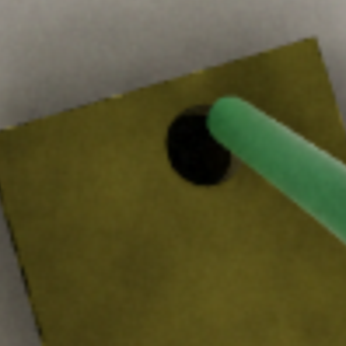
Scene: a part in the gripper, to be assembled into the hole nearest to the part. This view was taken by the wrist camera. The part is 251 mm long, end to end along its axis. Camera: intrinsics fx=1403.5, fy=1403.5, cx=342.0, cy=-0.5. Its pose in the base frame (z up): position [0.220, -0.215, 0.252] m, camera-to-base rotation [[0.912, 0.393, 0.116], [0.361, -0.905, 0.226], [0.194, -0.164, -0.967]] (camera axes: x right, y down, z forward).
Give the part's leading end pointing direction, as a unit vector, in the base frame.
[-0.23, 0.19, -0.95]

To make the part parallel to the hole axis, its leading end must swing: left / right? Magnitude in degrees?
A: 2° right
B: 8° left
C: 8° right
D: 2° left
C

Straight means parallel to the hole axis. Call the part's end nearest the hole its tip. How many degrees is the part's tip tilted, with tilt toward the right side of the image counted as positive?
-8°

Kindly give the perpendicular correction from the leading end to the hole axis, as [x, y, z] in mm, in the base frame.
[-2.0, -4.8, 0.0]

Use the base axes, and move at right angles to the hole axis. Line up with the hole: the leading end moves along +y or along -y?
-y

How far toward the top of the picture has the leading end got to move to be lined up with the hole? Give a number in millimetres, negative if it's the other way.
-3.8

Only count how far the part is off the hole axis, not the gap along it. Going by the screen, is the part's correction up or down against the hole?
The correction is down on the screen.

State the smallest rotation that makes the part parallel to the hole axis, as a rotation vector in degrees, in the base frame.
[-11, -13, 0]

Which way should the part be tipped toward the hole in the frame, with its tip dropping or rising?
dropping

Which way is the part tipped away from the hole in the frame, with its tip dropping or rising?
rising
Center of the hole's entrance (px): [205, 145]
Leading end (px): [230, 120]
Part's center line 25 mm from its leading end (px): [274, 153]
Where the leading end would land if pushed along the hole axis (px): [228, 122]
